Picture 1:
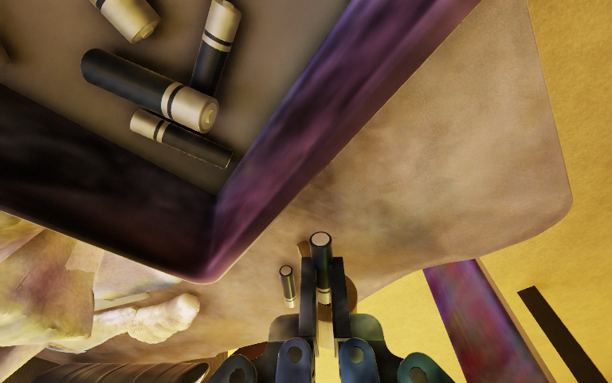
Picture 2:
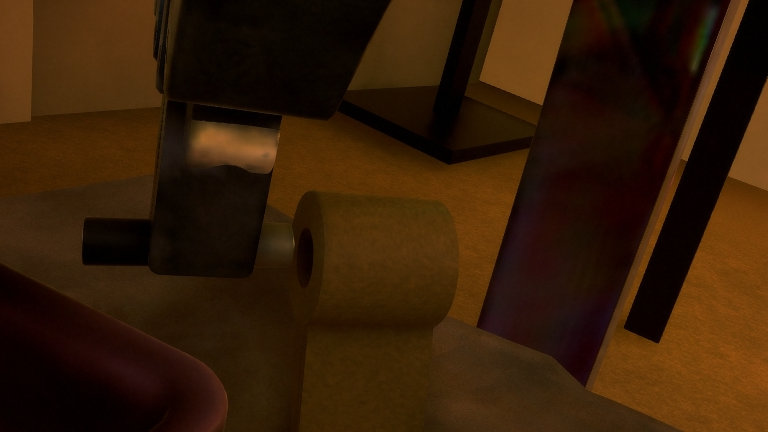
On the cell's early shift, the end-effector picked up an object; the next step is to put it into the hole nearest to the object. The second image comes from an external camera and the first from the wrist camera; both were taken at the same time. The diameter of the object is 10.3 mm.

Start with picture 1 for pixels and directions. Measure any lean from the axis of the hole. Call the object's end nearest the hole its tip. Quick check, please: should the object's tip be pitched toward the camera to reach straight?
No
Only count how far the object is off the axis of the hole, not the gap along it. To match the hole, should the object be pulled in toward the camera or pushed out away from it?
Pushed out
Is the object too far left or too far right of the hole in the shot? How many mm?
Left, 2 mm
